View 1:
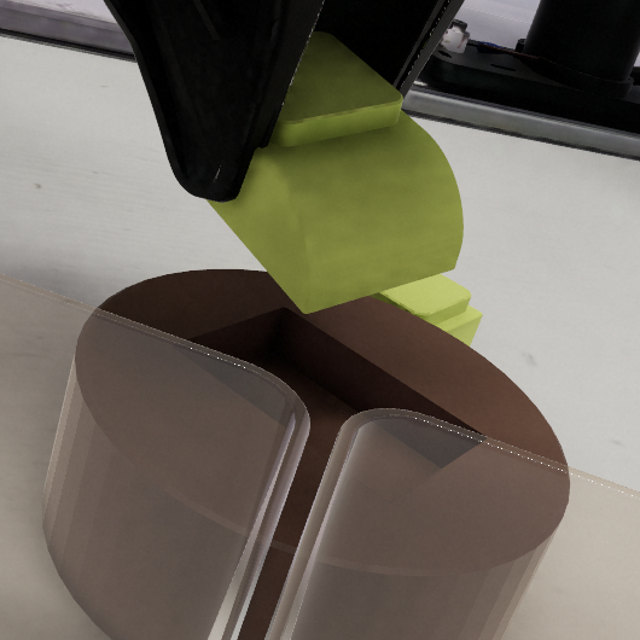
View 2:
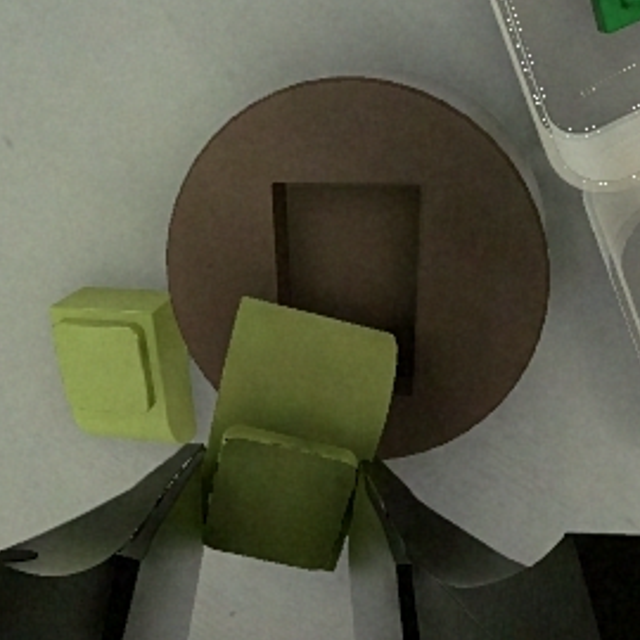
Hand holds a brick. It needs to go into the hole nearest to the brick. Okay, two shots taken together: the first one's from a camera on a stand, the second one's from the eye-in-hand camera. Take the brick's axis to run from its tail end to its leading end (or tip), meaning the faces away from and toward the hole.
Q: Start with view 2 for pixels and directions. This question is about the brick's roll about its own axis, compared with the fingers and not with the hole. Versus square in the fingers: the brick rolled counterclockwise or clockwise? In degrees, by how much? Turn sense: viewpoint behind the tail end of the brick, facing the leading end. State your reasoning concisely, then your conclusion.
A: Across its leading end, its midline runs from (219, 401) to (361, 435)
Square in the fingers, that would run from (217, 415) to (364, 421)
So it's rolled about 12° clockwise
Answer: 12° clockwise
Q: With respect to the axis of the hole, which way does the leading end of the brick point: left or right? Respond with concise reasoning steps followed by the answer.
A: Leading end at (291, 418)
20 mm back along its center line: (288, 462)
If it were straight, that would be at (263, 465)
The difference has a component of 24.6 px right
At about 4.99 px/mm, that's 24.6 / 4.99 = 4.9 mm
Its tail end leans asin(4.9 / 20) = 14° that way, so its leading end points left
Answer: left
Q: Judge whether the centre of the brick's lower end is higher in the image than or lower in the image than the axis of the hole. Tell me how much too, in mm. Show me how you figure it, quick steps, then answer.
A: Leading end at (291, 418), hole at (345, 294)
Gap along the axis ≈ 24.8 mm
Pushed straight in, it lands at (318, 372)
Its miss has a component of 80.9 px down in the image
Scale that way ≈ 3.96 px/mm
Offset = 80.9 / 3.96 = 20.4 mm
Answer: 20.4 mm lower
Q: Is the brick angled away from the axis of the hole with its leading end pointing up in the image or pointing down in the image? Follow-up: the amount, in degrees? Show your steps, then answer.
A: Leading end at (291, 418)
20 mm back along its center line: (288, 462)
If it were straight, that would be at (263, 465)
The difference has a component of 5.0 px up in the image
At about 4.39 px/mm, that's 5.0 / 4.39 = 1.1 mm
Its tail end leans asin(1.1 / 20) = 3° that way, so its leading end points down in the image
Answer: 3° down
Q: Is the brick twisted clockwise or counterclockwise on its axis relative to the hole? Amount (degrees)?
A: 16° clockwise
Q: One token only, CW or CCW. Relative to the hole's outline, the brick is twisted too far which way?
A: CW
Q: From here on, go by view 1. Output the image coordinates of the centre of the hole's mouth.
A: (330, 392)
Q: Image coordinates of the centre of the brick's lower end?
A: (307, 211)
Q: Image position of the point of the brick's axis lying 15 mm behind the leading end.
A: (321, 141)
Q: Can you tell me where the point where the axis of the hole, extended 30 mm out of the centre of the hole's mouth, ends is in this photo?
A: (383, 243)
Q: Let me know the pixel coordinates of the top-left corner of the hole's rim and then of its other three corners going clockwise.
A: (170, 345), (285, 306), (488, 438), (389, 502)
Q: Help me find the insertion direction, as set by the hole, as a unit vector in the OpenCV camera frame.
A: [-0.29, 0.86, 0.41]
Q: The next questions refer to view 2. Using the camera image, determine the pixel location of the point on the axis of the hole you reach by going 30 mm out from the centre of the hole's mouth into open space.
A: (313, 342)
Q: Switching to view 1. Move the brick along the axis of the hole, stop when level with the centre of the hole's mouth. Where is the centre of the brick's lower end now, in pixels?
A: (271, 327)
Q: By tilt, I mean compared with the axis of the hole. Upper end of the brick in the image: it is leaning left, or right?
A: left
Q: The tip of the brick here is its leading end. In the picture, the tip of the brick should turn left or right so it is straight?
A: left
